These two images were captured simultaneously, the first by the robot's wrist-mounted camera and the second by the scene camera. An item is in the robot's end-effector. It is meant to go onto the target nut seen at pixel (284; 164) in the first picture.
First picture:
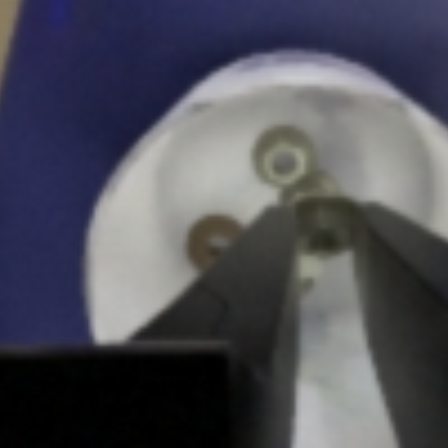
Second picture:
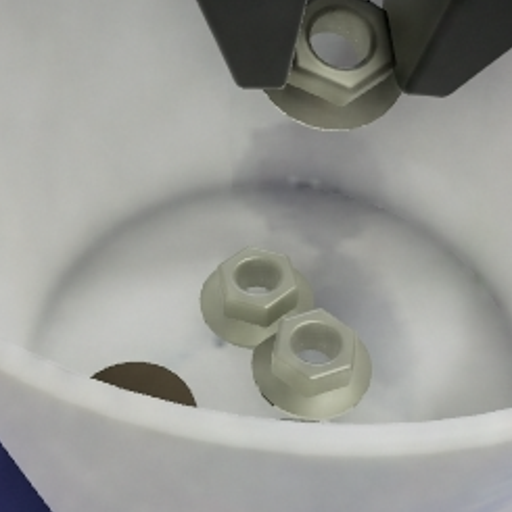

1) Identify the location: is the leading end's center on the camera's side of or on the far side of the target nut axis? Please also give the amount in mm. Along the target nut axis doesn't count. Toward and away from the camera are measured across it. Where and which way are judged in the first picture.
camera's side, 0.6 mm
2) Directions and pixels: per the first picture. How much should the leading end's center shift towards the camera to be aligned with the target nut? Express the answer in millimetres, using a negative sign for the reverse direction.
-0.6
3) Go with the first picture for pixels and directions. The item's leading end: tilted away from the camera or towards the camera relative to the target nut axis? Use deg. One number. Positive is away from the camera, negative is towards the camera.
-37
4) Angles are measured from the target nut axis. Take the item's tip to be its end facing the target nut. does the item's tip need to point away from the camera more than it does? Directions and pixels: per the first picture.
yes
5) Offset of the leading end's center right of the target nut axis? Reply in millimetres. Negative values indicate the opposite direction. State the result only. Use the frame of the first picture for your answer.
5.9
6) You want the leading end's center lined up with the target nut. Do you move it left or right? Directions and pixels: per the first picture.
left
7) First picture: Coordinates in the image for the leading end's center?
(321, 214)
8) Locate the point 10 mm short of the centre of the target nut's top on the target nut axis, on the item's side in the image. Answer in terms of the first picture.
(284, 180)
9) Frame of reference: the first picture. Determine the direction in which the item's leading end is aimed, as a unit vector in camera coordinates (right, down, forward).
[-0.01, -0.71, 0.70]
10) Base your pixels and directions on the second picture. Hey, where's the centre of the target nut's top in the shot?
(258, 275)
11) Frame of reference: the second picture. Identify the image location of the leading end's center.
(329, 58)
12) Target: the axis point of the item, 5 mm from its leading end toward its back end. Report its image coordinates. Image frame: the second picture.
(340, 39)
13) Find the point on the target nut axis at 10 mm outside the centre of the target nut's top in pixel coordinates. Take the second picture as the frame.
(260, 215)
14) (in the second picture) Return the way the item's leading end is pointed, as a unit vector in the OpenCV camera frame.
[-0.02, -0.15, 0.99]
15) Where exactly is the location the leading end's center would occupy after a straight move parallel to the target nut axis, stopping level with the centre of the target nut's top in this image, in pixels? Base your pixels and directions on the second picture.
(306, 267)
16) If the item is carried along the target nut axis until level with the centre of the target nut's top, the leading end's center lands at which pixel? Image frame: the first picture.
(312, 159)
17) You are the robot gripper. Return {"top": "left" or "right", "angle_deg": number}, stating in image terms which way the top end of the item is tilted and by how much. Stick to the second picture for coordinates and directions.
{"top": "right", "angle_deg": 7}
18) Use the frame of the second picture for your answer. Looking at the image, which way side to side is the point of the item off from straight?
Left
